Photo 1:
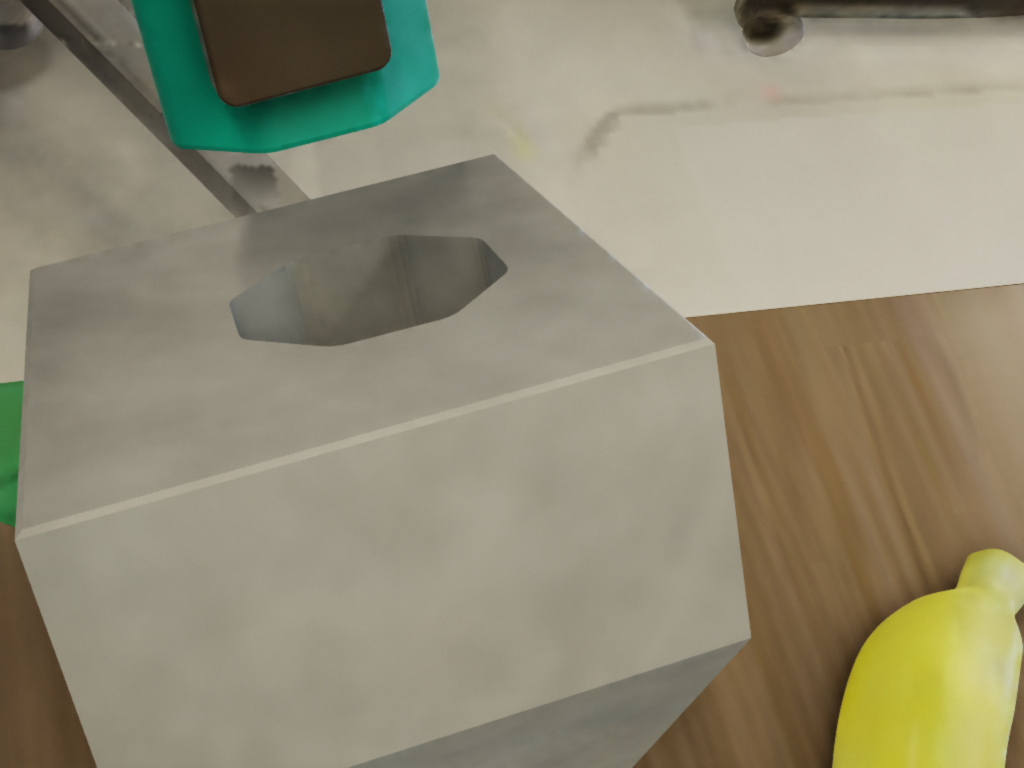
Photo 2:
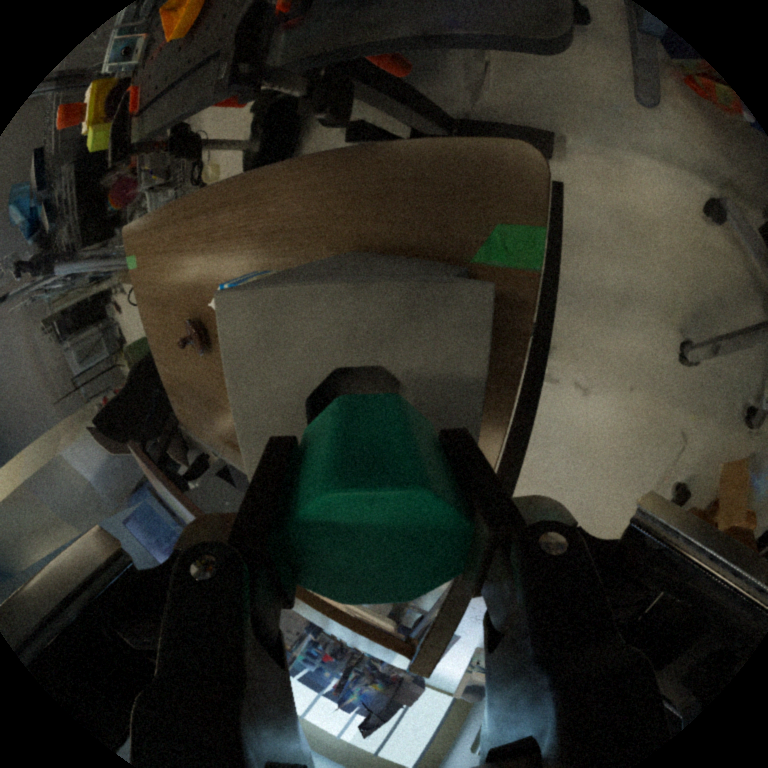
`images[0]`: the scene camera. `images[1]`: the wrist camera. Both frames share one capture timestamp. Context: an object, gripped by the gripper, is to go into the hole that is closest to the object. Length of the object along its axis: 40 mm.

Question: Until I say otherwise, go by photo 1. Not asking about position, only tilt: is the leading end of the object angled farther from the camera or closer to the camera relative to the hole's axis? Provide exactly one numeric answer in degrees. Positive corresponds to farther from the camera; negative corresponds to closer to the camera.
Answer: 5
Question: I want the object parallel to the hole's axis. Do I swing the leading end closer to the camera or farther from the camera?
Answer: Closer
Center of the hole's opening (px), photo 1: (366, 285)
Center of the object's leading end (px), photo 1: (301, 99)
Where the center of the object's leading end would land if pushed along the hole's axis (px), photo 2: (360, 409)
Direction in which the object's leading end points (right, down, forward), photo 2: [-0.08, -0.35, 0.93]
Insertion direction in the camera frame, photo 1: [0.17, 0.89, 0.42]
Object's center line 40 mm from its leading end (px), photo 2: (377, 561)
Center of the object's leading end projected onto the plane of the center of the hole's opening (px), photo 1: (345, 291)
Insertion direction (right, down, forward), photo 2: [-0.16, -0.36, 0.92]
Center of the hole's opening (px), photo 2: (360, 416)
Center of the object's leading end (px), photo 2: (369, 451)
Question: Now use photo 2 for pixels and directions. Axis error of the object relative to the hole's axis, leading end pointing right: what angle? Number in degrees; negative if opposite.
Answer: 5
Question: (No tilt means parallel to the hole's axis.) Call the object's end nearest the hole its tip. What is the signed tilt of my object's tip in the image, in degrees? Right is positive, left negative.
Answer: 5°
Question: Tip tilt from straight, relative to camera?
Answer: 2° away from the camera.
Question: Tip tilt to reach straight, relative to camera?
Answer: 2° toward the camera.
